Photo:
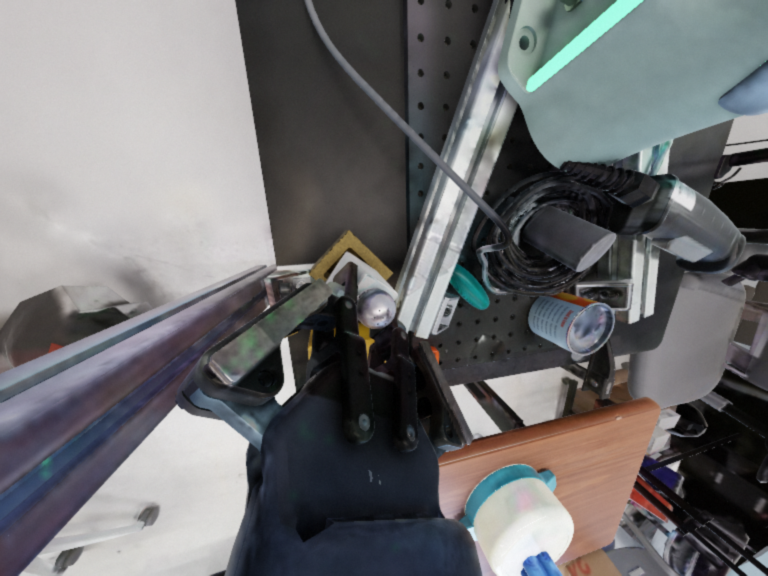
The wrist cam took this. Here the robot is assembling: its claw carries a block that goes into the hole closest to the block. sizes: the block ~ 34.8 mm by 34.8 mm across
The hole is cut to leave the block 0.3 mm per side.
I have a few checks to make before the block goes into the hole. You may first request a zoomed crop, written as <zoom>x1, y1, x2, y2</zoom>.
<zoom>280, 220, 400, 340</zoom>
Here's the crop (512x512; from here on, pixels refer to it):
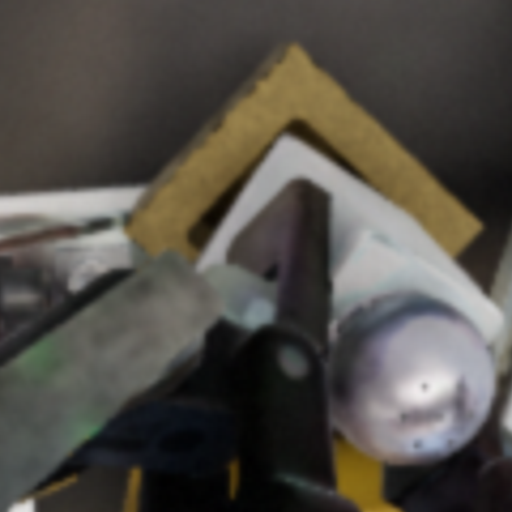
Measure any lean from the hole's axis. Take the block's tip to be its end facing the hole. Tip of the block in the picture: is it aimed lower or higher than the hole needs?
higher
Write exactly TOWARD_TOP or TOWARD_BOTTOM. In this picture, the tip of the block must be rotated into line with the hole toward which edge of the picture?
TOWARD_BOTTOM
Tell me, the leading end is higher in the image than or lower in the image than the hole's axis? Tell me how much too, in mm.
1.0 mm lower
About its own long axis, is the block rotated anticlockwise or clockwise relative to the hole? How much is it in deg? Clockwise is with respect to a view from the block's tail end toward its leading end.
8° anticlockwise
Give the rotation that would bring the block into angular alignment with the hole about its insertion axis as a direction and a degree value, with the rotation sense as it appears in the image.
clockwise 8 deg
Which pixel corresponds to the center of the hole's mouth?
(302, 231)
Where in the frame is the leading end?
(304, 244)
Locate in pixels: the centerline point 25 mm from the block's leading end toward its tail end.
(335, 284)
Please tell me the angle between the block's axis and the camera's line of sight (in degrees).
22
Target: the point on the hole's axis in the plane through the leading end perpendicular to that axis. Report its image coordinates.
(305, 239)
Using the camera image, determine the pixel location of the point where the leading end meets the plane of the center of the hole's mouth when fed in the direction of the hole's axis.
(301, 235)
